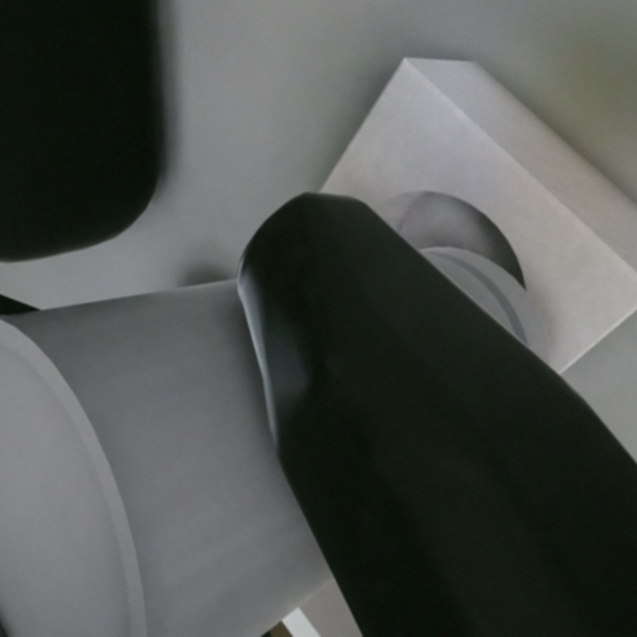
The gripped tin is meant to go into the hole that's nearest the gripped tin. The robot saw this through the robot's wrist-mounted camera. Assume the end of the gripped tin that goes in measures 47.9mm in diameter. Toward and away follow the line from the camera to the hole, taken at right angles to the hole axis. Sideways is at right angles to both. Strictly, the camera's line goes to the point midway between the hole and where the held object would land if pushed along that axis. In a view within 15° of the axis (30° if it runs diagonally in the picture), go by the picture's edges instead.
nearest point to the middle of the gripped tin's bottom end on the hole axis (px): (419, 296)
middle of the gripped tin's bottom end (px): (452, 348)
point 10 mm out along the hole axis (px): (407, 303)
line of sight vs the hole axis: 33 degrees
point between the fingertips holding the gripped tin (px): (197, 391)
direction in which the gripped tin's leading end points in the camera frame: [0.61, -0.12, 0.79]
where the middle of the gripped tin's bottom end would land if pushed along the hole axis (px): (460, 343)
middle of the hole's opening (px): (428, 291)
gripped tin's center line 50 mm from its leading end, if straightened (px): (322, 444)
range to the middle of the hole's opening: 15.5 cm
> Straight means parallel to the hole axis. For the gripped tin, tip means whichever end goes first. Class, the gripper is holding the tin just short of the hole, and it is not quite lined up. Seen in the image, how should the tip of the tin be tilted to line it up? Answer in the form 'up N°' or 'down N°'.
up 7°
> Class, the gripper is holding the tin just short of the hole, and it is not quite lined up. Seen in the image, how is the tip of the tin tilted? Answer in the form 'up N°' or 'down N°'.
down 7°
